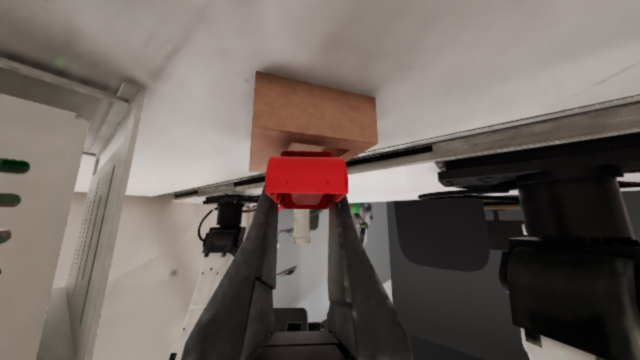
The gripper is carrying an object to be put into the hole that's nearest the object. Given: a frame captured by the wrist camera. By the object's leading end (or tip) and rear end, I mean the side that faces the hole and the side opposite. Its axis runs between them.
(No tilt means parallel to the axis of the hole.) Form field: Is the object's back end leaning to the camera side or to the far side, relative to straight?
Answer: The back end leans 3° to the camera side.

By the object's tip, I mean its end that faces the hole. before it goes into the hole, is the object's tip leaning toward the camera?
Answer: no

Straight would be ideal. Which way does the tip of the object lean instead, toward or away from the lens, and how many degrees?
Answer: Away from the lens, 3°

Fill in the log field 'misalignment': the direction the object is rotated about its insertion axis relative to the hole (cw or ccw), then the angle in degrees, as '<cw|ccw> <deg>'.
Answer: ccw 16

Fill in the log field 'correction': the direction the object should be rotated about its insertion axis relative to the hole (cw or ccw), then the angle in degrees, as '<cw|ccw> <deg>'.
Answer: cw 16

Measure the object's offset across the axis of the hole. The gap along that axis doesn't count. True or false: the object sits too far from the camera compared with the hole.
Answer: False
